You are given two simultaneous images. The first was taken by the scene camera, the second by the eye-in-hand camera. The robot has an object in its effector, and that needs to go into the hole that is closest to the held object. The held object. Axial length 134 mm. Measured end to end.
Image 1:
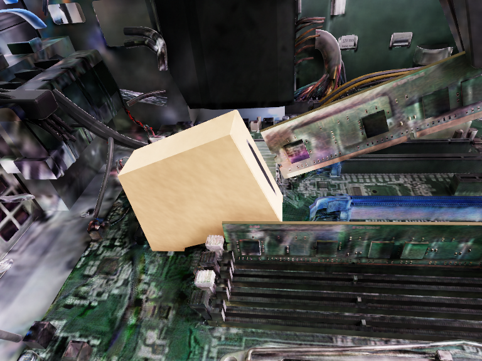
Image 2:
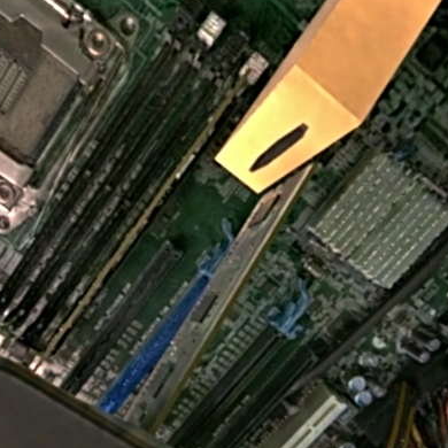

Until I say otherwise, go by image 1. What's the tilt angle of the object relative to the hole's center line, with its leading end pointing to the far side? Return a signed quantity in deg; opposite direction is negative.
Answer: -1
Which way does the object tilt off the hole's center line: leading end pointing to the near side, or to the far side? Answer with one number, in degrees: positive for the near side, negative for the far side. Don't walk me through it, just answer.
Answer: 1
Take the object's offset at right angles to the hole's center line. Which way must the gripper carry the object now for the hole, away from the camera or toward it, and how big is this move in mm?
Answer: Toward the camera, 7.6 mm.
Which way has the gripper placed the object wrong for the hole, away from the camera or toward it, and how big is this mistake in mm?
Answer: Away from the camera, 7.6 mm.
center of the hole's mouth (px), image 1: [262, 169]
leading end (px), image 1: [272, 156]
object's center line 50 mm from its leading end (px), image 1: [379, 118]
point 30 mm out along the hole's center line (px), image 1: [325, 149]
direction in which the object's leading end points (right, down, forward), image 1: [-0.89, 0.30, 0.34]
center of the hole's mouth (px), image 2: [274, 151]
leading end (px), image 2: [287, 182]
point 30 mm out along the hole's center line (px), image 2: [221, 229]
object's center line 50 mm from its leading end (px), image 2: [203, 318]
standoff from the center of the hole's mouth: 4.8 mm
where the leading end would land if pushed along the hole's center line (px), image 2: [295, 170]
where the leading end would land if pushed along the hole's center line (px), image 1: [263, 159]
